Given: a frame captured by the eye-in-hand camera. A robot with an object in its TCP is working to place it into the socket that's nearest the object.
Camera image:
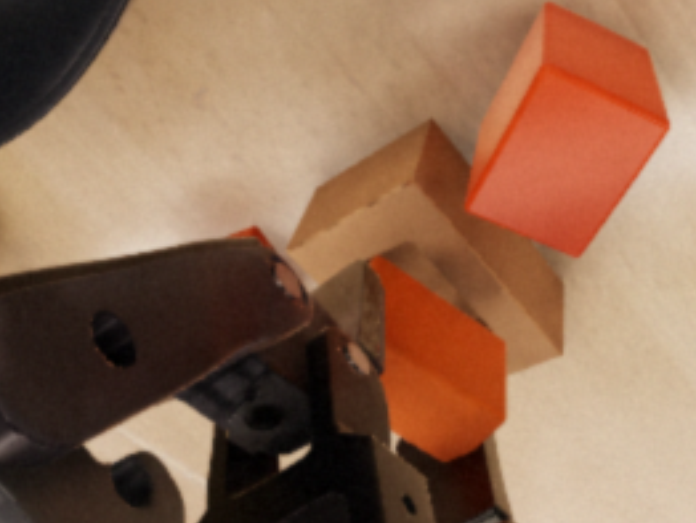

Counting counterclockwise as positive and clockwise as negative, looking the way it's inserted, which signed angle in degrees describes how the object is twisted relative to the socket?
17°
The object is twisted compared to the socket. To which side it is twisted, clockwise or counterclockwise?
Counterclockwise
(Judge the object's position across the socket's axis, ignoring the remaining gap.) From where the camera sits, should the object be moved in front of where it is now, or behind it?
behind
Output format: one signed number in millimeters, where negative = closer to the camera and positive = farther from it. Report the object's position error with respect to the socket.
-8.5
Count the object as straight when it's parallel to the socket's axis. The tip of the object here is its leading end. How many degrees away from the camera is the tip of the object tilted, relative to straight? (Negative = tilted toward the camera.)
12°
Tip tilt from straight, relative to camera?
12° away from the camera.
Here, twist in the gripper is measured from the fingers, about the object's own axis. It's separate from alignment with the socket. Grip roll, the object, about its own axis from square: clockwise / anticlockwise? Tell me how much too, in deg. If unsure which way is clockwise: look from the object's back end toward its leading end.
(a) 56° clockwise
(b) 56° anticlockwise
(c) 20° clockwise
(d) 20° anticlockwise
d
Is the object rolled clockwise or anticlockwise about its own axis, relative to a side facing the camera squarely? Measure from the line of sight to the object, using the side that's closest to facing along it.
Clockwise
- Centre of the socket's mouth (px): (423, 313)
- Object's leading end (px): (419, 325)
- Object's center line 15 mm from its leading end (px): (412, 365)
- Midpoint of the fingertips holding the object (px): (396, 359)
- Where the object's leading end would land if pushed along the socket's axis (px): (428, 289)
